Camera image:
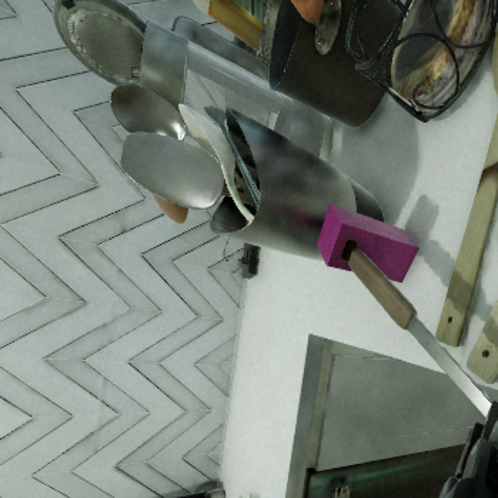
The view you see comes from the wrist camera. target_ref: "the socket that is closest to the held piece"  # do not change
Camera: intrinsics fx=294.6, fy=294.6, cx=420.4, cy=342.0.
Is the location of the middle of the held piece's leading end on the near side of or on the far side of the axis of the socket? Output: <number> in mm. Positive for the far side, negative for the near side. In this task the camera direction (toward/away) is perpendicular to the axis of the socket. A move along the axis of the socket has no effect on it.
4.8
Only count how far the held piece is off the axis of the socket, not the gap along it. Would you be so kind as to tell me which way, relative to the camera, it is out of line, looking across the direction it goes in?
Away from the camera
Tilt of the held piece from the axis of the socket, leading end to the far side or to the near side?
near side
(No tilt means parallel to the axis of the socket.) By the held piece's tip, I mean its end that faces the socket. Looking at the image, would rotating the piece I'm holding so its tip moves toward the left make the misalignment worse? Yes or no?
Yes
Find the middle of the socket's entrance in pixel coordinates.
[349, 250]
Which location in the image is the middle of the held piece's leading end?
[353, 256]
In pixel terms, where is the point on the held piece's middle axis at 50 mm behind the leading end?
[380, 286]
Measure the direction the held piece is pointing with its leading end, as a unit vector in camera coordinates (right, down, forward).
[-0.56, -0.64, 0.53]
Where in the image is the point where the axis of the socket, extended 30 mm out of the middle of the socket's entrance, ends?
[359, 268]
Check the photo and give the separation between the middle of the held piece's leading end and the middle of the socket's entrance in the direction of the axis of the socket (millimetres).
3.8 mm
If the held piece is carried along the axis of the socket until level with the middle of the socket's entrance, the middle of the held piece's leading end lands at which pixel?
[352, 254]
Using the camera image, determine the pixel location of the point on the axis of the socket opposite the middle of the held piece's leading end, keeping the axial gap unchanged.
[350, 252]
